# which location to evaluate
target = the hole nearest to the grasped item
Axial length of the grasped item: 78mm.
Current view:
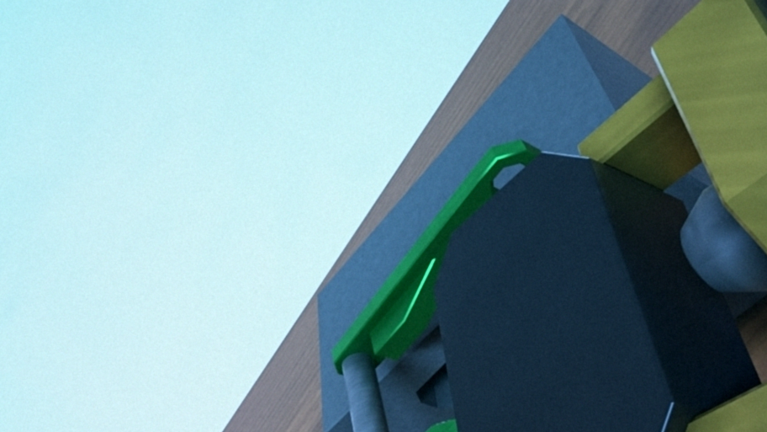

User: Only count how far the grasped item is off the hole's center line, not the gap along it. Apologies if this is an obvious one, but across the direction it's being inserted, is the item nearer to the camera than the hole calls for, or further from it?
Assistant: nearer
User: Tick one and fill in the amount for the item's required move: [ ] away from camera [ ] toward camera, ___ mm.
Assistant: Away from camera, 32.6 mm
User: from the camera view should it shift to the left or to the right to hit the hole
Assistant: to the right
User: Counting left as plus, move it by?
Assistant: -16.0 mm
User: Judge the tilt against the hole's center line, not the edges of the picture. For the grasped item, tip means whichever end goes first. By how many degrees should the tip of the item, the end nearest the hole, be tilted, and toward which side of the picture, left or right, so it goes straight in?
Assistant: 5° to the right
